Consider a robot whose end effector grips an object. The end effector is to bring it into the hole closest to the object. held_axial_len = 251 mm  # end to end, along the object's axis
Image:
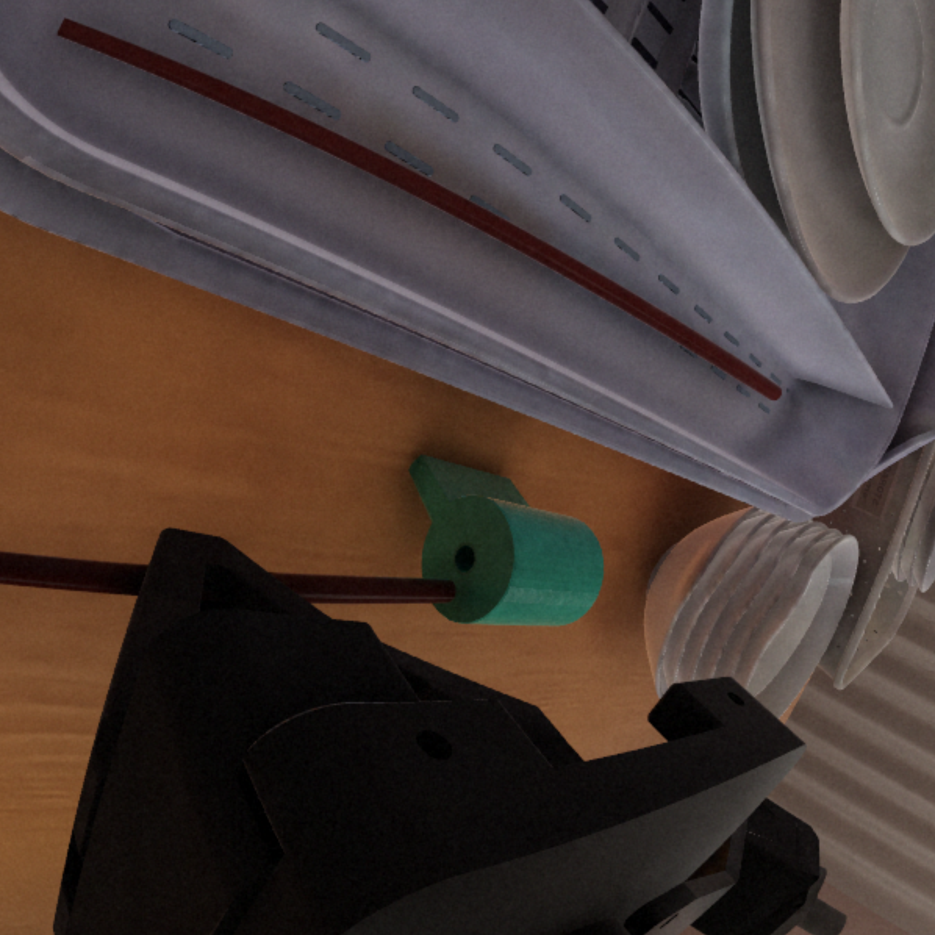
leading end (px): (446, 590)
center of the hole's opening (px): (464, 558)
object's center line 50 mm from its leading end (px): (293, 588)
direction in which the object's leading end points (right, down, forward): [0.61, 0.17, 0.77]
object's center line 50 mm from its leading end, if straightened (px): (285, 573)
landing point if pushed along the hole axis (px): (458, 591)
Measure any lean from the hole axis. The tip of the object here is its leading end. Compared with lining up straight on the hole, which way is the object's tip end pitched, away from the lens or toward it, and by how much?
Away from the lens, 4°
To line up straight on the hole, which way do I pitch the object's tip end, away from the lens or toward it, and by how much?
Toward the lens, 4°
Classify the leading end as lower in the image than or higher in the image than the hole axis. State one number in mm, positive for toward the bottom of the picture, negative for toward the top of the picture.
9.2
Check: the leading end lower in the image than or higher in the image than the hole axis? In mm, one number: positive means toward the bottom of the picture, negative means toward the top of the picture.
9.2
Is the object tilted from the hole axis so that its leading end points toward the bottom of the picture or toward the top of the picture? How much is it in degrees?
up, 3°
